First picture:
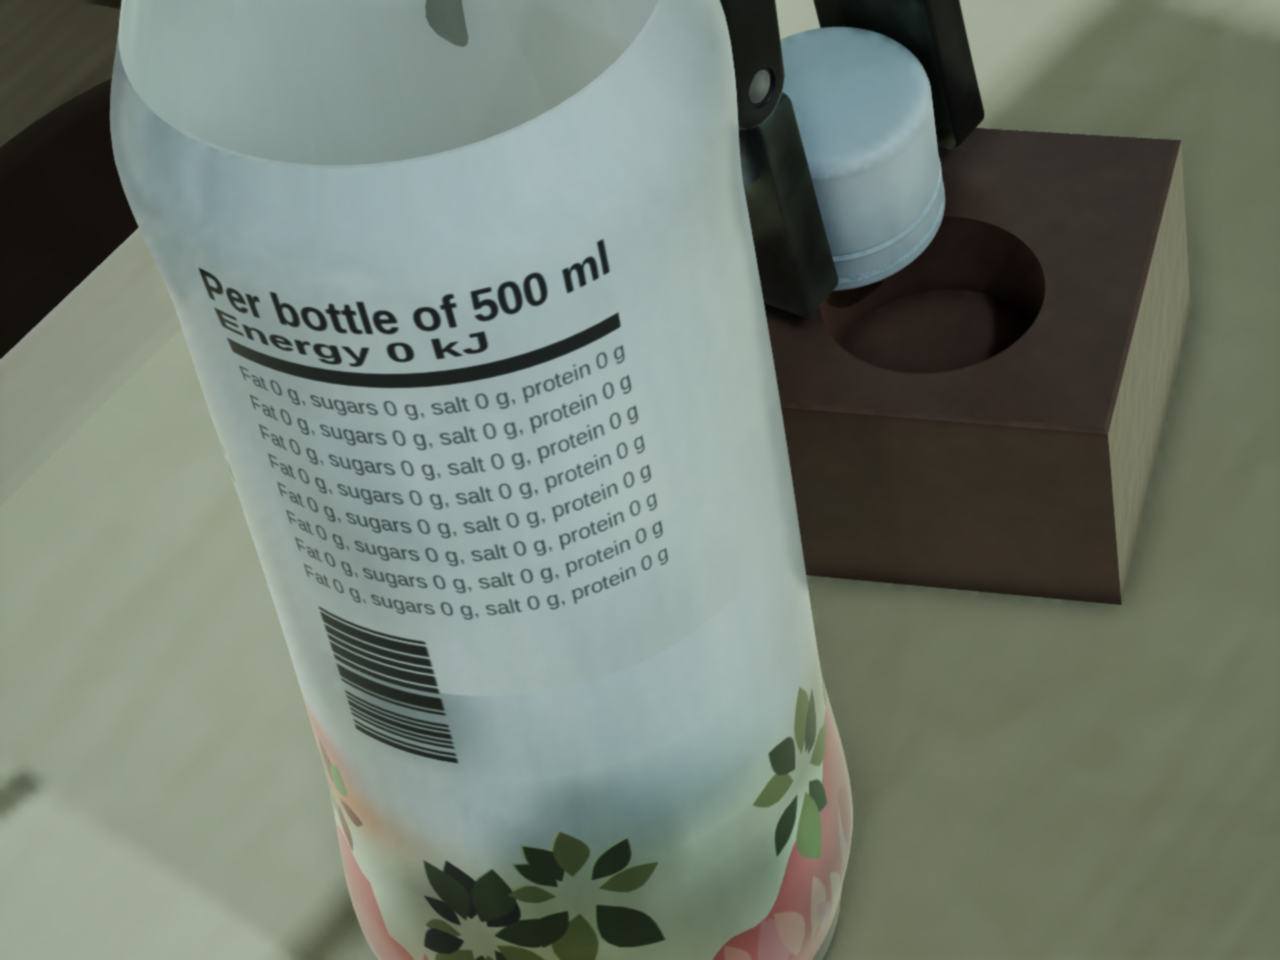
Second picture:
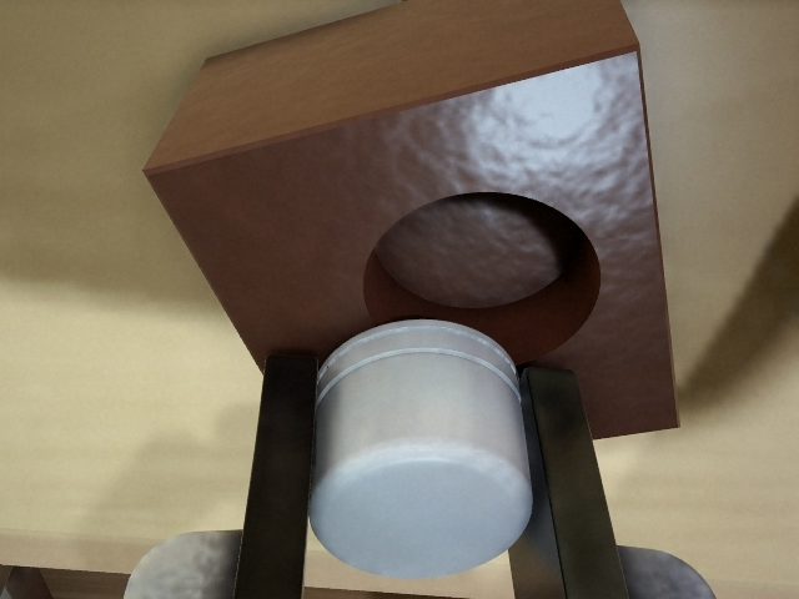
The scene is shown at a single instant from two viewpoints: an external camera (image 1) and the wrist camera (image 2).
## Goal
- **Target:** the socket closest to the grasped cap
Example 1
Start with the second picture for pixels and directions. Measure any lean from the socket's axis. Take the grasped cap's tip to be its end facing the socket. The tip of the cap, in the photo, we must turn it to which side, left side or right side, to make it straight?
right
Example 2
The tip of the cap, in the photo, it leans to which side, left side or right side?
left
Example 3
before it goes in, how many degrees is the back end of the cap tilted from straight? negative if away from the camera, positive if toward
+2°
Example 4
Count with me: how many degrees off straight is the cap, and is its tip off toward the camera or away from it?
2 degrees, away from the camera.
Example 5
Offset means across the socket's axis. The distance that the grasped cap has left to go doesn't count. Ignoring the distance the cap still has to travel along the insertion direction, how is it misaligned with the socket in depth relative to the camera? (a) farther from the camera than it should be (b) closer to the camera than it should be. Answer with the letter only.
a
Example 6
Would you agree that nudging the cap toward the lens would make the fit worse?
No
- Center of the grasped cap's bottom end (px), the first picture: [838, 212]
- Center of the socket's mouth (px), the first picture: [931, 293]
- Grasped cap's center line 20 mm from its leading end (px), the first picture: [821, 114]
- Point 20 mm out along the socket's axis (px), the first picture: [918, 186]
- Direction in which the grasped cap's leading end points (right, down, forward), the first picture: [0.16, 0.64, 0.76]
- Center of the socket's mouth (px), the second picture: [480, 290]
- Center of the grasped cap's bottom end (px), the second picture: [415, 394]
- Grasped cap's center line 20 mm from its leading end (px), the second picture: [423, 502]
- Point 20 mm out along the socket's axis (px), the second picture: [484, 399]
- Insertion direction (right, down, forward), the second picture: [0.05, -0.65, 0.76]
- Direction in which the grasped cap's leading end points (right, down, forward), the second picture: [-0.03, -0.63, 0.78]
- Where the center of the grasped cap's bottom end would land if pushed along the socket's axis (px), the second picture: [416, 386]
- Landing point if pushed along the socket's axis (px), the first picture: [839, 220]
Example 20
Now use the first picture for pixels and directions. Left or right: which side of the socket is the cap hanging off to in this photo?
left
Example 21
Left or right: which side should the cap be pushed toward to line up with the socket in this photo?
right
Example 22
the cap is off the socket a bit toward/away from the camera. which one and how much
away, 18.2 mm
